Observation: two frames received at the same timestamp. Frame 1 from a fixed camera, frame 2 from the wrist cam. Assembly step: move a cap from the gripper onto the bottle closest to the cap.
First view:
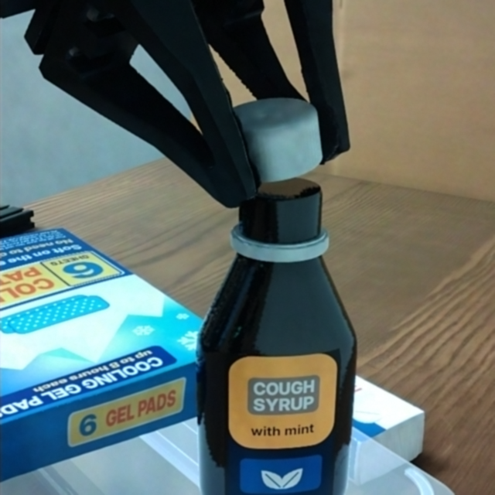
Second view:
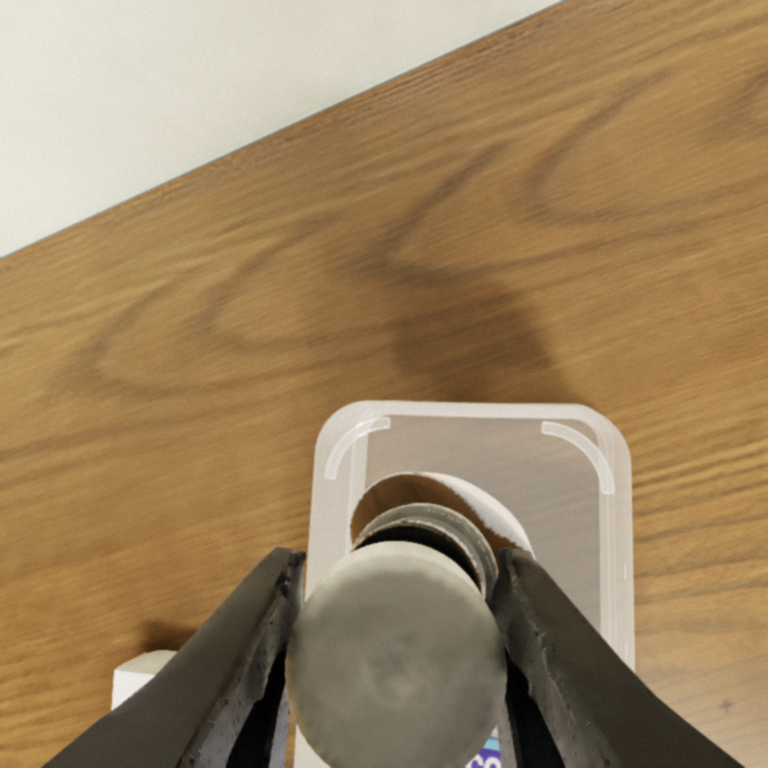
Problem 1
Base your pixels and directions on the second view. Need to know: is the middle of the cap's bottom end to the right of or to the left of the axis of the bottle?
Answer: left
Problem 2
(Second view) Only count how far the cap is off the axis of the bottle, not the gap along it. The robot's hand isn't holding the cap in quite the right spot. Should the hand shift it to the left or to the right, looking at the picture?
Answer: It should shift it to the right.
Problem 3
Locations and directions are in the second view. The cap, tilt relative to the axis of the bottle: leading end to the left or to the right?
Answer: left
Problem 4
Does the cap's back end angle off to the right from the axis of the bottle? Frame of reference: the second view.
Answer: yes
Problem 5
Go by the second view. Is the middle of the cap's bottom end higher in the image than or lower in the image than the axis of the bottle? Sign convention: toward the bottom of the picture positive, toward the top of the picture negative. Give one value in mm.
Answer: 5.1
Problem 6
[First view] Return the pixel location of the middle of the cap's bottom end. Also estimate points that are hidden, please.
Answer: (271, 162)
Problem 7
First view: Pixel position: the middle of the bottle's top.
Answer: (280, 186)
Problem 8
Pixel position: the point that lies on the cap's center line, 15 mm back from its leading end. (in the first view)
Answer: (266, 114)
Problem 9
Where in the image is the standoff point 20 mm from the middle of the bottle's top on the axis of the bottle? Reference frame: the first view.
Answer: (282, 120)
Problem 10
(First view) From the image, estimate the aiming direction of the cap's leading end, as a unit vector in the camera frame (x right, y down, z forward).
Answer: [0.13, 0.88, 0.45]
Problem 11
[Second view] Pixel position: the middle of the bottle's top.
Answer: (407, 598)
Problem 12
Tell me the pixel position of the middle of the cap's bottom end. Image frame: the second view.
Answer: (396, 639)
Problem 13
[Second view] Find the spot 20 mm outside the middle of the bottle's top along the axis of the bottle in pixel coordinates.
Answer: (381, 628)
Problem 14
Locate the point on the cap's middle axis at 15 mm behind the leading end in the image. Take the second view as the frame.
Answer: (395, 671)
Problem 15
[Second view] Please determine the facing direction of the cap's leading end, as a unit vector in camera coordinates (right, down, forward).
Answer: [0.03, 0.15, 0.99]
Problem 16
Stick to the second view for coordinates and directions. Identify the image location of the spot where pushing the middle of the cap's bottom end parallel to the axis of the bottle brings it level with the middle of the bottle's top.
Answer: (403, 629)
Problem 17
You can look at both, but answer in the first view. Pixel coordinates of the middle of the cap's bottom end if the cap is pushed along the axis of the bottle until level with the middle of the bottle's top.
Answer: (271, 182)
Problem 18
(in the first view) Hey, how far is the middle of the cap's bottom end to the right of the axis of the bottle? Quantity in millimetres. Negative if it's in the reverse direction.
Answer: -2.9
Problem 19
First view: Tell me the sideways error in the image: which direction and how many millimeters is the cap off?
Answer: Left, 2.9 mm
